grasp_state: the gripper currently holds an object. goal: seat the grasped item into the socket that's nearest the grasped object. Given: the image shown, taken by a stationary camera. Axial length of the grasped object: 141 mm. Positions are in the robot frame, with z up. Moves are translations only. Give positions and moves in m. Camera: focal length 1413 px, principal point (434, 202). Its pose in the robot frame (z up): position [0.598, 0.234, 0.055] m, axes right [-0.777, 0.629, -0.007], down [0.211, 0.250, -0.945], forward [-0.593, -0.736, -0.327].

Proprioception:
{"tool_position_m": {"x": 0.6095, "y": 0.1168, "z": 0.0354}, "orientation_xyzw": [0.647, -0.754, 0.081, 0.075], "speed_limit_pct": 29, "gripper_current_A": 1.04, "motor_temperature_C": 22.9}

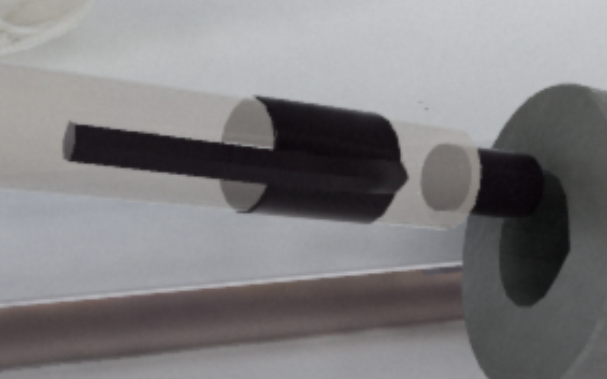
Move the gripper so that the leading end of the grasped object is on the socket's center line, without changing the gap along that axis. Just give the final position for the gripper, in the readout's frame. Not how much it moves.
{"x": 0.6118, "y": 0.1194, "z": 0.0309}
